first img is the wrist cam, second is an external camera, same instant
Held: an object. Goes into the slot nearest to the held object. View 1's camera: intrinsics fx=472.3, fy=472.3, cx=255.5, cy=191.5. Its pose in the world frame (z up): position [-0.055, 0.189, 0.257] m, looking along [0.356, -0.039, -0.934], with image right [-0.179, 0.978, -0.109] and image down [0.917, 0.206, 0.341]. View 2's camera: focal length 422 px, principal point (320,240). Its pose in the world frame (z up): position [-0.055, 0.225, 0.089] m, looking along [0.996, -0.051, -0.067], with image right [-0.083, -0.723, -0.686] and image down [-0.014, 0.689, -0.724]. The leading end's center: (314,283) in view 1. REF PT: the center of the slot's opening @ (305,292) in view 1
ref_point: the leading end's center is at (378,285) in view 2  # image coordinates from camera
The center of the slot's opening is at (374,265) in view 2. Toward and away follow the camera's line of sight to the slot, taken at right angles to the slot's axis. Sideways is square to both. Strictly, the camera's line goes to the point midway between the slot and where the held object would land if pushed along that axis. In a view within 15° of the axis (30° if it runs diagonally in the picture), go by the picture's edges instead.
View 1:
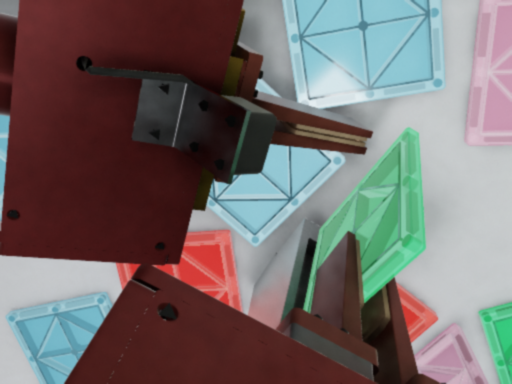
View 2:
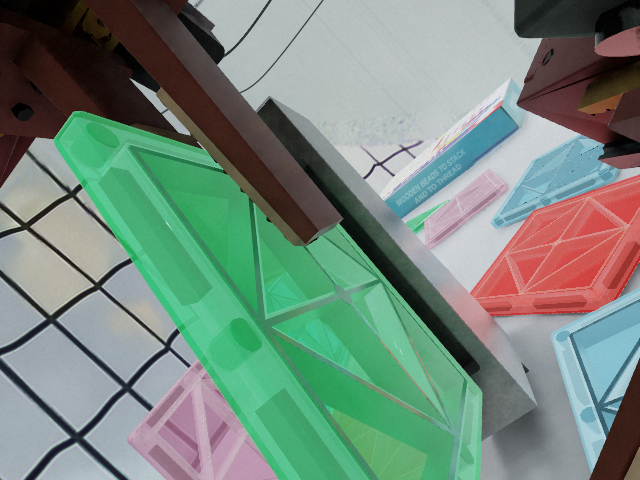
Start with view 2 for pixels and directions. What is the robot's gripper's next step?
Swing the object's back end 2.7° right and 3.3° down in the image, pivoting on its leading end. Move the object 1.6 mm left and 5.0 mm up in the image. Then push it straight in.
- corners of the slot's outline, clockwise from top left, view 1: (308,237), (322,245), (301,365), (283,355)
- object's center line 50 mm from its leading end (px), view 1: (377,217)
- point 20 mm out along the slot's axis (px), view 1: (328,266)
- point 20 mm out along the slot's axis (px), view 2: (357,275)
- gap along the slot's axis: 3.0 mm
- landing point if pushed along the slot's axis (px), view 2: (380,283)
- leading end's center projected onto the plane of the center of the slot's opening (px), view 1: (310,287)
